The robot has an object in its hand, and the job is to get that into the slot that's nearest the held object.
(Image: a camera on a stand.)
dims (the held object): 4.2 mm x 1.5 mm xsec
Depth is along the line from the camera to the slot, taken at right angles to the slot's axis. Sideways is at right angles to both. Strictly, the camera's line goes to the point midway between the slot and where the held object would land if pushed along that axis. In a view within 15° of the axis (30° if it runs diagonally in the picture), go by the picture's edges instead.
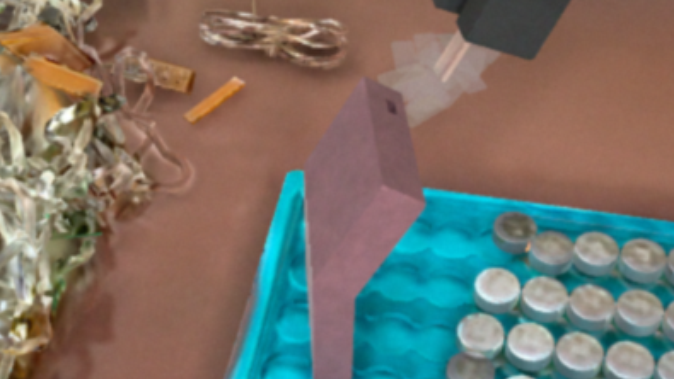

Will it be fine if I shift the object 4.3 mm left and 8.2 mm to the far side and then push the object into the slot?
No. Swing the object's back end 2 deg right, pivoting on its leading end. Twist it 16 deg clockwise, as seen from its back end. Then make that move, and slide it straight in.
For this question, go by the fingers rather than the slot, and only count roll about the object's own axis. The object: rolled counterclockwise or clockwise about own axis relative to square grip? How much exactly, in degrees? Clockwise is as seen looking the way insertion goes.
Hard to tell from this view: somewhere between 9 deg clockwise and 30 deg counterclockwise. I'd look again from closer, or from another side.
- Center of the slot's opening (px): [391, 107]
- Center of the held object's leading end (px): [438, 76]
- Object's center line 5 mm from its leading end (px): [451, 56]
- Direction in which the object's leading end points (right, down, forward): [-0.45, 0.71, 0.54]
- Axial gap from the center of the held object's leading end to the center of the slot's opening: 15.2 mm
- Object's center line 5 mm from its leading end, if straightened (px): [452, 56]
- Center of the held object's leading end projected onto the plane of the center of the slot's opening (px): [398, 132]
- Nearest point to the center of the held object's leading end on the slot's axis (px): [430, 51]
